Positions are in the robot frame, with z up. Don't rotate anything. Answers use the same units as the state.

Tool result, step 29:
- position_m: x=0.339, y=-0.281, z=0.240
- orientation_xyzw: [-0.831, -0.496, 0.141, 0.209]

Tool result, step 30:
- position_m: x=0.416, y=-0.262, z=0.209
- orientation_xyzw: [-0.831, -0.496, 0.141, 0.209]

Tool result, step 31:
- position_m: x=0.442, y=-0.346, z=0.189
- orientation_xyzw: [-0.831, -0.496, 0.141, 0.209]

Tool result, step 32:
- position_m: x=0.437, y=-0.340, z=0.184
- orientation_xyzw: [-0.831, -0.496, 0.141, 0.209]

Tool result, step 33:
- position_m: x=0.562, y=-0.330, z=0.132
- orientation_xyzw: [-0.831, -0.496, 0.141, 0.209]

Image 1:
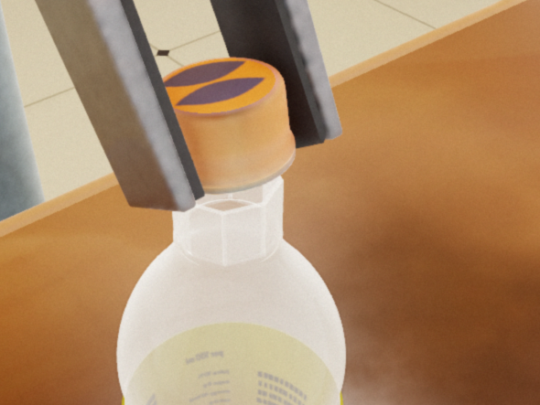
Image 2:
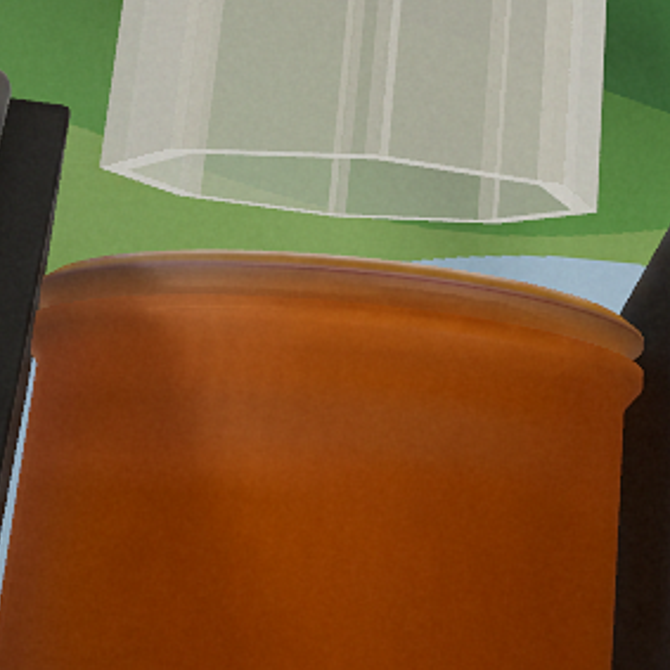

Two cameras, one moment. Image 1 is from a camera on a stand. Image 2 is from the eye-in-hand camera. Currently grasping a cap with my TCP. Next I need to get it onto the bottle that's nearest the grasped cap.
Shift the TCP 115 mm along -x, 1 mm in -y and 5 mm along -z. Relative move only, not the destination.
x=-0.115, y=-0.001, z=-0.005
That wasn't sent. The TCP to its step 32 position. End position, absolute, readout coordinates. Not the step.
x=0.437, y=-0.340, z=0.184
